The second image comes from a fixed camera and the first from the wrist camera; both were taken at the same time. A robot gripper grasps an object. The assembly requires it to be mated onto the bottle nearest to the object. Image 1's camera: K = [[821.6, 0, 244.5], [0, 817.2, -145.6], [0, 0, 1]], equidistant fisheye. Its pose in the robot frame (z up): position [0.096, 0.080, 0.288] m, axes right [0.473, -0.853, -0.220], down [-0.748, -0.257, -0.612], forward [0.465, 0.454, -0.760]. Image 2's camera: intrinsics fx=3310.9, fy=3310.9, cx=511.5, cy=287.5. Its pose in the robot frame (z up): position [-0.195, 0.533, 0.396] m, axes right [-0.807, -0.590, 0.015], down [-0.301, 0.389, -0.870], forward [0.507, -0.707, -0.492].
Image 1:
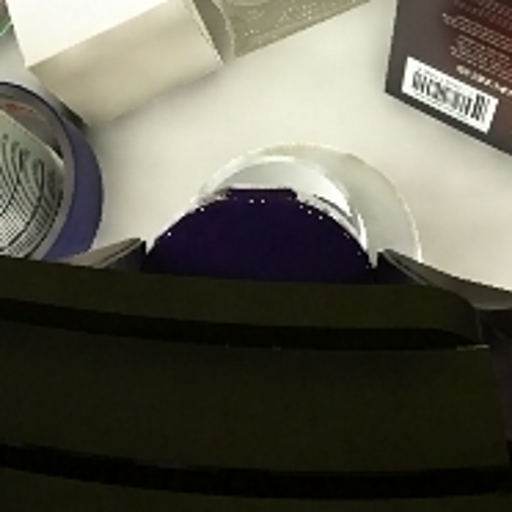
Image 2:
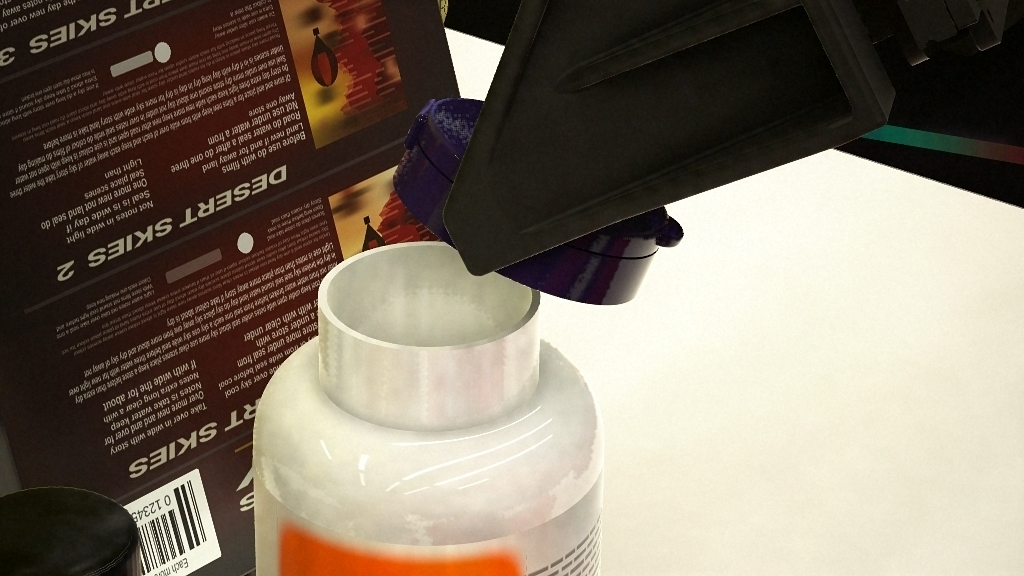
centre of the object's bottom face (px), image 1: (257, 294)
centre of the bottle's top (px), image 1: (272, 236)
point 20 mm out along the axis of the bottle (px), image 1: (252, 217)
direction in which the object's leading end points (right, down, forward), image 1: [0.03, 0.27, 0.96]
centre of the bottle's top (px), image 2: (429, 294)
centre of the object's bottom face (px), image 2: (516, 233)
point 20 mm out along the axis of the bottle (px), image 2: (429, 194)
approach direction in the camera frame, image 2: [-0.02, 0.87, 0.49]
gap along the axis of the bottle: 13.8 mm
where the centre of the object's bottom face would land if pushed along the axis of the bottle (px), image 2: (514, 302)
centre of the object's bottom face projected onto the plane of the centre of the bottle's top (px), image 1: (271, 302)

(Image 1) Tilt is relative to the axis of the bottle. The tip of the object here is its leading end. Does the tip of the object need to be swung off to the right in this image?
Yes.

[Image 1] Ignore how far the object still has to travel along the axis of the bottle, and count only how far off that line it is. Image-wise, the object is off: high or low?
Low

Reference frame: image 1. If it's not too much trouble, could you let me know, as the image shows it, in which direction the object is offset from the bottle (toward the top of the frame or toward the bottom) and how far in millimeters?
Toward the bottom of the frame, 15.3 mm

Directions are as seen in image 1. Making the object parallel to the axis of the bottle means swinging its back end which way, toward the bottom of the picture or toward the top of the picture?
up

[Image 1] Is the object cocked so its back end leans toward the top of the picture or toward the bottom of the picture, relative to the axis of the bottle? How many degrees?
23° down

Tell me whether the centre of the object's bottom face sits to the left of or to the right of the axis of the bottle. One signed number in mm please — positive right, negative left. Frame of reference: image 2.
15.1

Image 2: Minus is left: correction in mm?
-15.1 mm
